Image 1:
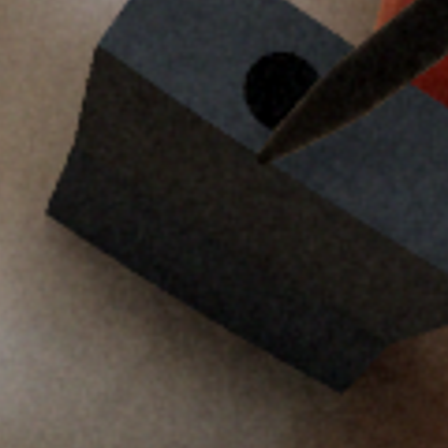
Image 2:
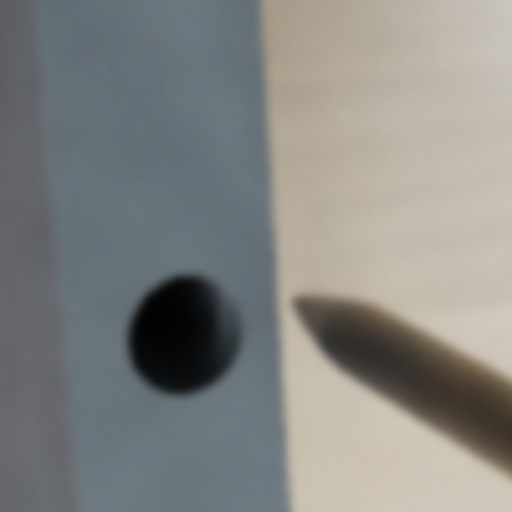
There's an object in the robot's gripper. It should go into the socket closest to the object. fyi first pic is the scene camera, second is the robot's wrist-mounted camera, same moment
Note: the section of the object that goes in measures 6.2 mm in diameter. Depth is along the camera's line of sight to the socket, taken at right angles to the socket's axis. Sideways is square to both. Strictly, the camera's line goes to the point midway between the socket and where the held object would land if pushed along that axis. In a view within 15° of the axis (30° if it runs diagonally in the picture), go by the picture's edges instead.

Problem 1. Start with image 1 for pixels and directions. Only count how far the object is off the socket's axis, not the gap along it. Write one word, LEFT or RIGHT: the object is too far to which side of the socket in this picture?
LEFT
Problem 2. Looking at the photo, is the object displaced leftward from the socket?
Yes
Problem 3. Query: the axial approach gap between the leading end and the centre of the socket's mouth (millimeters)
2.4
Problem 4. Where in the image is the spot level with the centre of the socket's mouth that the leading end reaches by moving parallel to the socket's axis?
(258, 163)
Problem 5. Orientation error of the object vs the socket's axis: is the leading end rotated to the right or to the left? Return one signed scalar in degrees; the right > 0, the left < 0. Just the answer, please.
-12
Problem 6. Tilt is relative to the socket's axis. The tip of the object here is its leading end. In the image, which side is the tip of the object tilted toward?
Left
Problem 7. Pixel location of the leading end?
(262, 158)
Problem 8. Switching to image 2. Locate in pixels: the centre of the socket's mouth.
(186, 335)
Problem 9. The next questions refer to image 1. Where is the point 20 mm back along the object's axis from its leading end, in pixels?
(341, 96)
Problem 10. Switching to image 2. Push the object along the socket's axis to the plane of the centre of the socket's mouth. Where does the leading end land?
(288, 297)
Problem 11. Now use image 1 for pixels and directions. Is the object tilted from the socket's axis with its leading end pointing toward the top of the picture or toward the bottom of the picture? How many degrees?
9° down
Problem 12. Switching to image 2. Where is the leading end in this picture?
(301, 303)
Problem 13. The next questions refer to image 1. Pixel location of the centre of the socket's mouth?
(284, 92)
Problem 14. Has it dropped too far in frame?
Yes
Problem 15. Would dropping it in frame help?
No
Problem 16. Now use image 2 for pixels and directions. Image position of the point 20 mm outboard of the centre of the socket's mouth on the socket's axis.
(292, 397)
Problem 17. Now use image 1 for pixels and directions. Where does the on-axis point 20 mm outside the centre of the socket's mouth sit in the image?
(325, 39)
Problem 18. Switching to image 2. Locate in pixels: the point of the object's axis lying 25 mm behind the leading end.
(373, 346)
